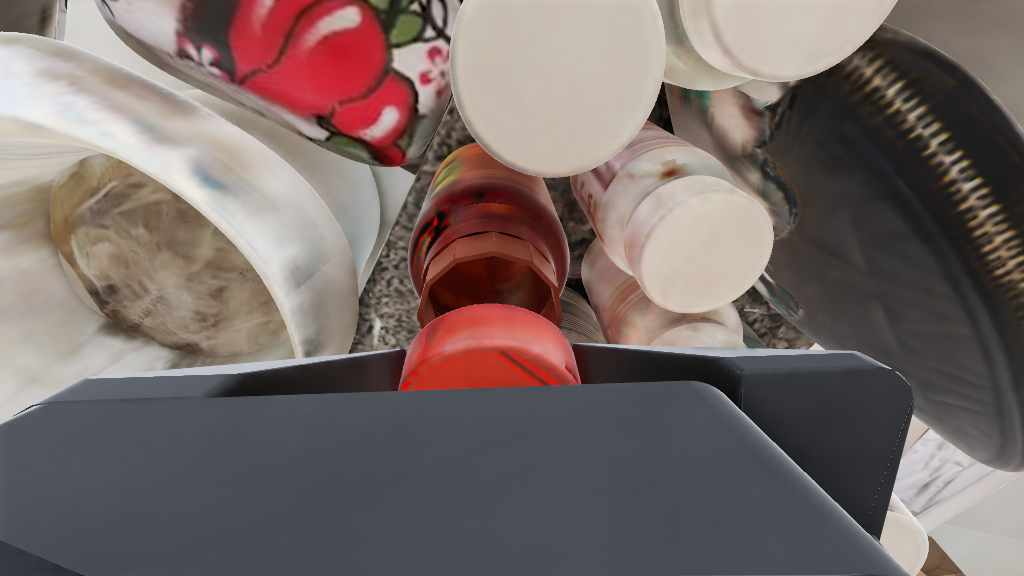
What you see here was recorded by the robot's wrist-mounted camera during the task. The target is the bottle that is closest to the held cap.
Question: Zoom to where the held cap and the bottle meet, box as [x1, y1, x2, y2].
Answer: [320, 210, 610, 500]
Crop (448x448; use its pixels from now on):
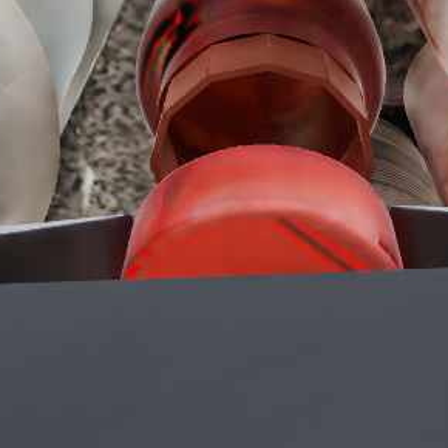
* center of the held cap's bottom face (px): (263, 248)
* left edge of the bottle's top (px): (151, 167)
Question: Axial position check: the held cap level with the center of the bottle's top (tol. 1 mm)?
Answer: no
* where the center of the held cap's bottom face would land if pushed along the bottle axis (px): (263, 215)
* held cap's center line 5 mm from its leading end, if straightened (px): (264, 267)
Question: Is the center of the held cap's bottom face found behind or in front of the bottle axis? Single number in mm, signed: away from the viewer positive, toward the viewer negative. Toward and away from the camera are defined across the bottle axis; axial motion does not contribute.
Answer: 11.5
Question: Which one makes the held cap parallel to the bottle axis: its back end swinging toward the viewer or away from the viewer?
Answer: toward
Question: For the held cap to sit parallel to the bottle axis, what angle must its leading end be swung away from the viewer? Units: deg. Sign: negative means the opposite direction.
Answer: 3.4
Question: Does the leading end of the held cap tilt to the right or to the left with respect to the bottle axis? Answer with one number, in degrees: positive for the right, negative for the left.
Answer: -0.1
